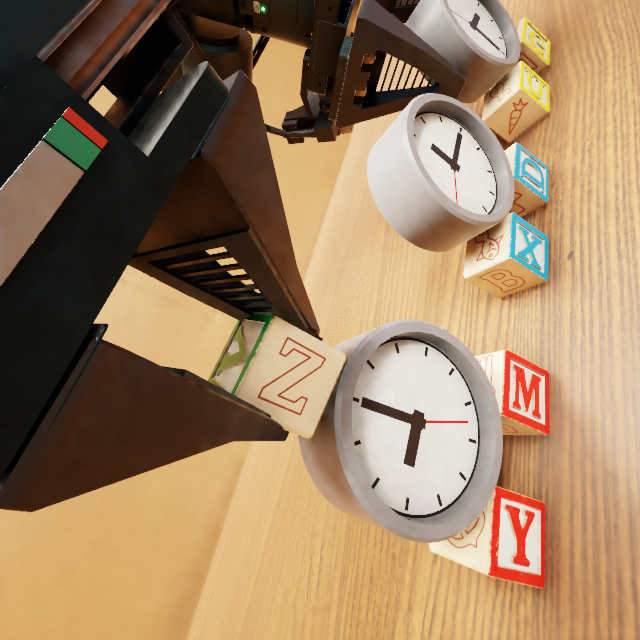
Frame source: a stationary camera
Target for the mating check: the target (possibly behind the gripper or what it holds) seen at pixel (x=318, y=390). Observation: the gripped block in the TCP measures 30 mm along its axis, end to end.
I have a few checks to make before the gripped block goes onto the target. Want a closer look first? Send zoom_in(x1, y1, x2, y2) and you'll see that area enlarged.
zoom_in(200, 280, 390, 470)
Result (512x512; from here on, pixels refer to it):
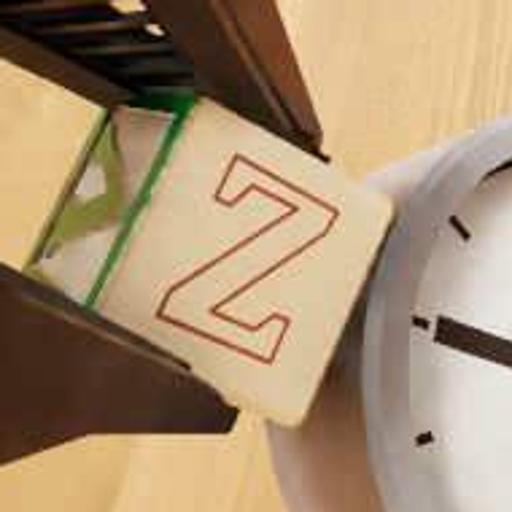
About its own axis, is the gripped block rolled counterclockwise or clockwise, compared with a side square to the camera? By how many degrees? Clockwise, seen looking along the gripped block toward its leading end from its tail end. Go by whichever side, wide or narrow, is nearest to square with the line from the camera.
0°
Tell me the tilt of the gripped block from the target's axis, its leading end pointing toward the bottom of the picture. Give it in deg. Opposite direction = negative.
3
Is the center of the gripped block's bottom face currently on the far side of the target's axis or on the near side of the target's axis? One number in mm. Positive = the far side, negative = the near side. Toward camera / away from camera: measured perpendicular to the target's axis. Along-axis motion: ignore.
-0.5
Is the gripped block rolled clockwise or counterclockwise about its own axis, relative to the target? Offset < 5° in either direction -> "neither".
clockwise
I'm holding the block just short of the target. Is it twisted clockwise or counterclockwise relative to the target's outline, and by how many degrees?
Clockwise, 15 degrees.
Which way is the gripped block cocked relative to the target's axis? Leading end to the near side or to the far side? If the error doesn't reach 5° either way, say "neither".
far side
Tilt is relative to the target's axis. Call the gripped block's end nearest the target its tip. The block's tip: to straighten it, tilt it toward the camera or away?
Toward, by 10°.
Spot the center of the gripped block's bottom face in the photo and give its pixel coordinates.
[294, 289]
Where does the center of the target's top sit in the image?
[318, 296]
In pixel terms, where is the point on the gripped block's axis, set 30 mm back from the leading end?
[95, 198]
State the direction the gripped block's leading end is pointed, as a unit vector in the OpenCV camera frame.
[0.76, 0.45, 0.47]
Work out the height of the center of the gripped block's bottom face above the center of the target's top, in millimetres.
3.7 mm
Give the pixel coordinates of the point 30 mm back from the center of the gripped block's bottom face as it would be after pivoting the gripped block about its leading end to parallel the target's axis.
[80, 207]
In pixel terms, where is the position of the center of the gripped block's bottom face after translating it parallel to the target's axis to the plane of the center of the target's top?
[318, 298]
